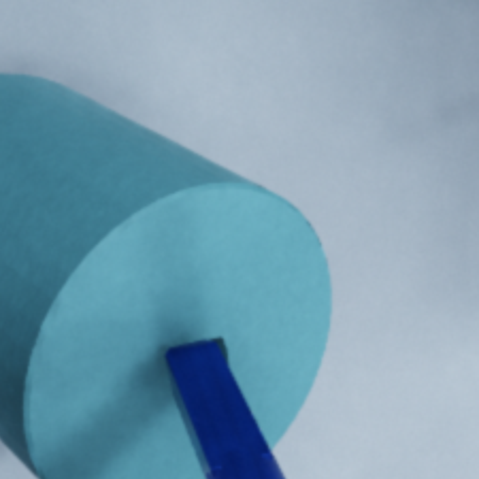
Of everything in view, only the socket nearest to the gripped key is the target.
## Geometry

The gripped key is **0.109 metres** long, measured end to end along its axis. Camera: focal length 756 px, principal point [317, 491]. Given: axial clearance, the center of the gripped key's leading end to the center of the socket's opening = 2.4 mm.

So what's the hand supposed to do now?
Tilt the gripped key's rear end 17° up in the image and 17° away from the camera, pivoting on its leading end. Shift the gripped key 0.8 mm down in the image and 6.6 mm away from the camera. Then push it straight in.
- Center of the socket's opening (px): [201, 373]
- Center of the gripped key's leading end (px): [190, 359]
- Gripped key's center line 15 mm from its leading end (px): [215, 416]
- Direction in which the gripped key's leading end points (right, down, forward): [-0.35, -0.64, 0.68]
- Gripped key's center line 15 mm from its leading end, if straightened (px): [253, 406]
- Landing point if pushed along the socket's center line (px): [180, 352]
